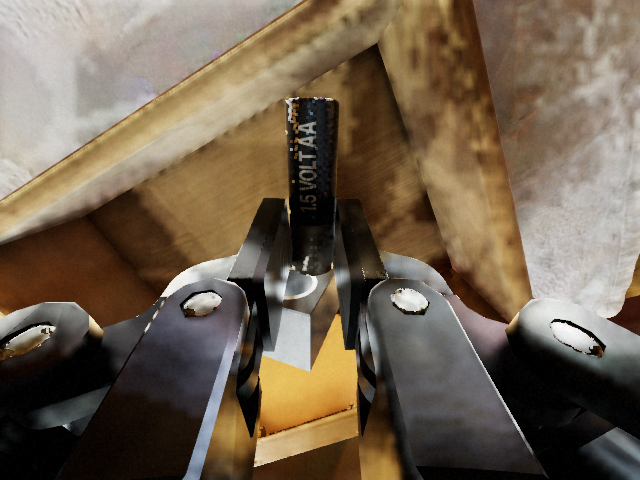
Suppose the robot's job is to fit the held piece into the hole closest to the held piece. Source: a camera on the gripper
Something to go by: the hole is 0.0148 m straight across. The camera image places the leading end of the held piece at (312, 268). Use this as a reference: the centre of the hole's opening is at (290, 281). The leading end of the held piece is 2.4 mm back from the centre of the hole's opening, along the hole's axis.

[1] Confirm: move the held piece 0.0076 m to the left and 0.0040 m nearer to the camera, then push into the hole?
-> Yes. It's already straight, so go ahead.
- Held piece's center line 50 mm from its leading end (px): (312, 101)
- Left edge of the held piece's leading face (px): (292, 269)
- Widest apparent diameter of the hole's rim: 45 px
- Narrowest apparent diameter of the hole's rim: 26 px
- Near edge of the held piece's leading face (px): (313, 279)
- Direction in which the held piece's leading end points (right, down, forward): [-0.01, 0.91, 0.42]
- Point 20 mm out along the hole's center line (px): (287, 225)
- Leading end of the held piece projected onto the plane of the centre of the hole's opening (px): (312, 274)
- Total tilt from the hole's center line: 1.1 degrees
